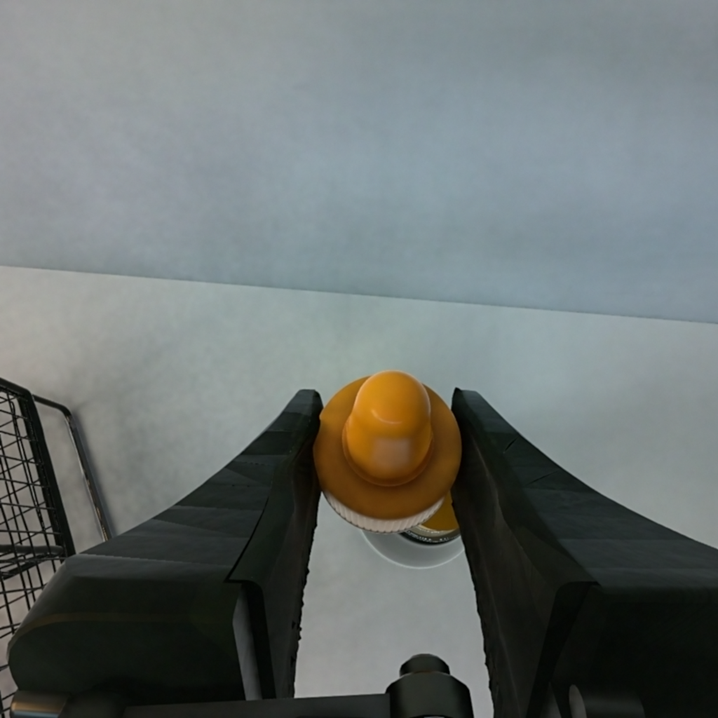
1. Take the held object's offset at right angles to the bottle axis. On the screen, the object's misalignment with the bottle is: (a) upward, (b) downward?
(a) upward
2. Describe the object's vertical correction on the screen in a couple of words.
Move it down
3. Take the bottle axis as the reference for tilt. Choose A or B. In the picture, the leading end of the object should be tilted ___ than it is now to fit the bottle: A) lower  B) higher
B
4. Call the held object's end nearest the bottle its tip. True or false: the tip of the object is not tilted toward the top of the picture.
True
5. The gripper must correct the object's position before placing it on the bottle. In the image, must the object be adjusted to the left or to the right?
To the right
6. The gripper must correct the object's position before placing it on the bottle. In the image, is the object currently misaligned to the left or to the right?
To the left
